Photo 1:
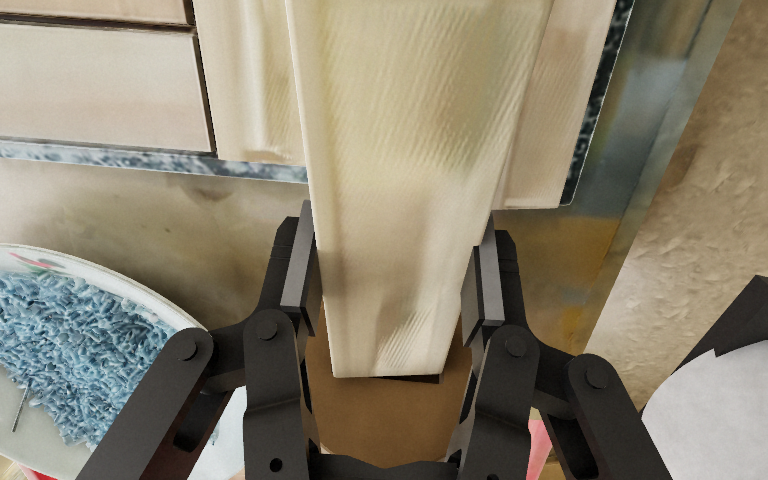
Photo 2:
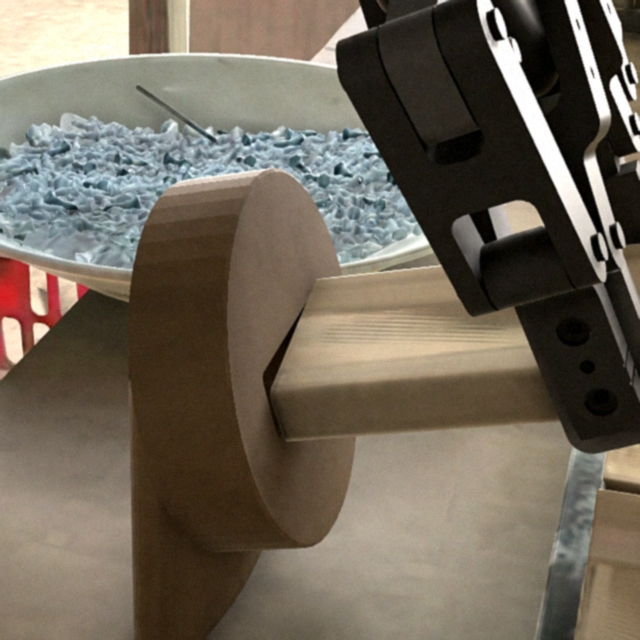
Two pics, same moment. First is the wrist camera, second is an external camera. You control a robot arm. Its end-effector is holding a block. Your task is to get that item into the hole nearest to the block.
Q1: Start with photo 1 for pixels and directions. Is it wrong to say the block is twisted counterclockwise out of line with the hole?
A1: No
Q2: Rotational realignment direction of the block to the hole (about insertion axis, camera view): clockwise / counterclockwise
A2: clockwise
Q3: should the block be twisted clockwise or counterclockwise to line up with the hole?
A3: clockwise
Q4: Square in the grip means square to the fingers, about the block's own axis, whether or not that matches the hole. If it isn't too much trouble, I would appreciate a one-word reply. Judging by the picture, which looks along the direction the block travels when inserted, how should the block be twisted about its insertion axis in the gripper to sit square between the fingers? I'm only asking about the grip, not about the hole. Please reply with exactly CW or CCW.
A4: CW
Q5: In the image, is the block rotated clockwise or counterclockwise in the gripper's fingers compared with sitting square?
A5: counterclockwise
